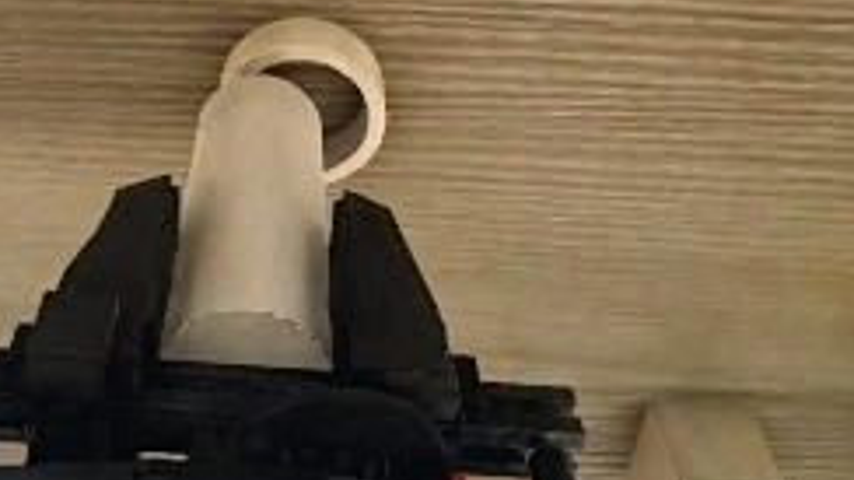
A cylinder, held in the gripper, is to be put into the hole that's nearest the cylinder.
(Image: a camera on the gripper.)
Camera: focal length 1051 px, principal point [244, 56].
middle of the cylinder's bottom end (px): [259, 130]
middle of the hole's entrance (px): [300, 119]
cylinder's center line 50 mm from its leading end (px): [252, 246]
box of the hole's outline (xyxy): [233, 61, 369, 174]
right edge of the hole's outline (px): [369, 123]
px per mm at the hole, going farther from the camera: 3.5
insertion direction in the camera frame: [0.06, -0.50, 0.87]
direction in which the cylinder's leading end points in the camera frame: [0.04, -0.38, 0.92]
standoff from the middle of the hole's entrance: 5.4 mm
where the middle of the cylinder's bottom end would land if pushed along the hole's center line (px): [260, 118]
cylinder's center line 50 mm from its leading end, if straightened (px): [247, 272]
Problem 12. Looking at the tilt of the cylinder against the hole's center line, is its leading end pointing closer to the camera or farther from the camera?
farther
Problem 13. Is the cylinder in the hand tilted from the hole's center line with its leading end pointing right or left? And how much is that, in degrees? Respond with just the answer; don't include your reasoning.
left, 0.8 degrees
